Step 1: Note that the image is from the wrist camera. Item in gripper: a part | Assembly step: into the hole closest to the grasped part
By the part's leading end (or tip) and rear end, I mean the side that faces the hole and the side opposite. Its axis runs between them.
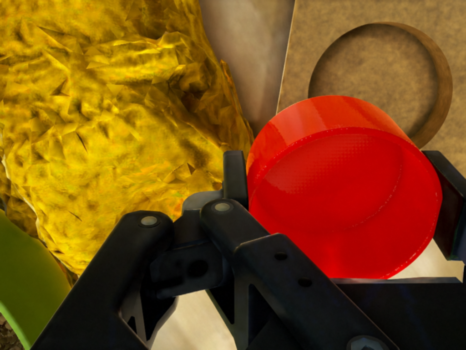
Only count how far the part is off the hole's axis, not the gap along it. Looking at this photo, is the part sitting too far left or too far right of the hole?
It's sitting too far left.

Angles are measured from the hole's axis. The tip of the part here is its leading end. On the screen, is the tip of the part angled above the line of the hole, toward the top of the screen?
Yes

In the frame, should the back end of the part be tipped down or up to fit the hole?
up

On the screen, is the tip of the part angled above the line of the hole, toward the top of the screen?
Yes

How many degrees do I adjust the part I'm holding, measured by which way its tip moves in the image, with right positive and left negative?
4°

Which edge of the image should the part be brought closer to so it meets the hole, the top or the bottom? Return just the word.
top

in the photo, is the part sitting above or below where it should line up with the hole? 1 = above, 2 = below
2
